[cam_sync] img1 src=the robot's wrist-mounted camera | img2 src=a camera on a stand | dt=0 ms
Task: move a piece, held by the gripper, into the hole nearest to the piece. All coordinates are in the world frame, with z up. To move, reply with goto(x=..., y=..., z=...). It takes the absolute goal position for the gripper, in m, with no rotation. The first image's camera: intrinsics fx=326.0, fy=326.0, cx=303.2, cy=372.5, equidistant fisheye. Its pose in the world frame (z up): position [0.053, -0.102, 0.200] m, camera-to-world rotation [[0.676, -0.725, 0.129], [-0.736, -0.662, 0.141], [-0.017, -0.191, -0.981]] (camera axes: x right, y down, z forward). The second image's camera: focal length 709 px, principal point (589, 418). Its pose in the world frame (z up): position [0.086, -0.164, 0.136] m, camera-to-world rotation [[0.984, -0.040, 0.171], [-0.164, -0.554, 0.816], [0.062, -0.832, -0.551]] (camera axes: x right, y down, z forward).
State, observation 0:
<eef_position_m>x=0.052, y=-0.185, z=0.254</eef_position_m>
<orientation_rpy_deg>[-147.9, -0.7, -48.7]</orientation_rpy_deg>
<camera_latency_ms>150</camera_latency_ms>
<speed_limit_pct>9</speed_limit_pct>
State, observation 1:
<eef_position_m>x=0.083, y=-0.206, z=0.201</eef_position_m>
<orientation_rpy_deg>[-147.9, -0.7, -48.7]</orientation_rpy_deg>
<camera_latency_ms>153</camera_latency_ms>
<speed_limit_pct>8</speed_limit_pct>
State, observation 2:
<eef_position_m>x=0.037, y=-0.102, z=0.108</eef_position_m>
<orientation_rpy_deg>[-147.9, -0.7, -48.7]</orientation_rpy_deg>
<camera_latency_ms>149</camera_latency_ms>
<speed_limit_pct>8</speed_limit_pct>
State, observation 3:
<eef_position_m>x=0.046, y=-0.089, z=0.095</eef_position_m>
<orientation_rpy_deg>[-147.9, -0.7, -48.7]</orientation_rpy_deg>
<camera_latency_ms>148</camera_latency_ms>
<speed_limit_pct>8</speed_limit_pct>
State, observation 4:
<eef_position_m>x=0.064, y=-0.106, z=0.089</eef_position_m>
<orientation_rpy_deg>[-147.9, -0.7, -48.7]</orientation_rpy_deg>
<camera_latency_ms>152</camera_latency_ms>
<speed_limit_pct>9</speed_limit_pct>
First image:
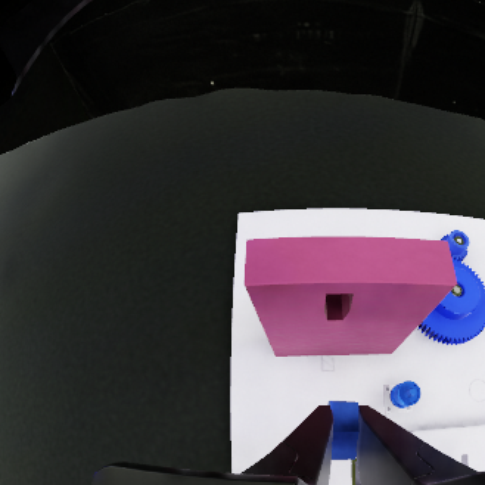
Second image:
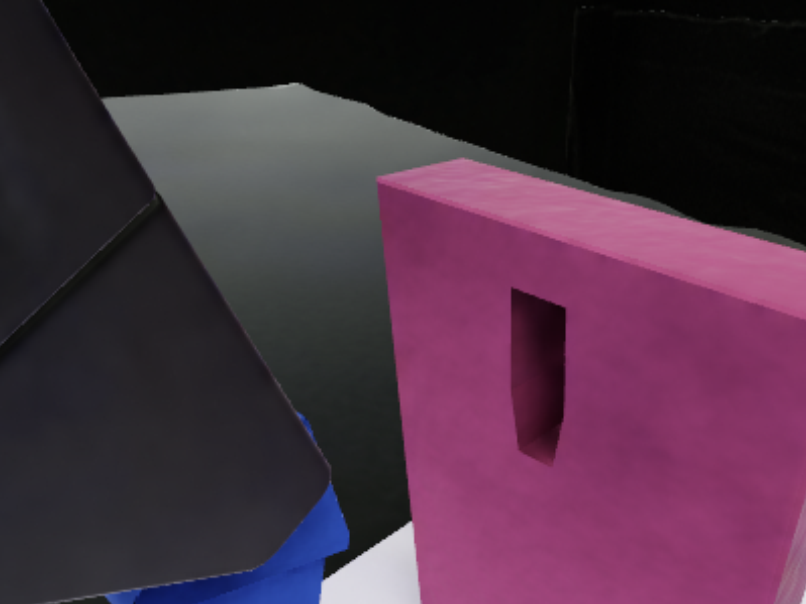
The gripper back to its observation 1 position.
goto(x=0.083, y=-0.206, z=0.201)
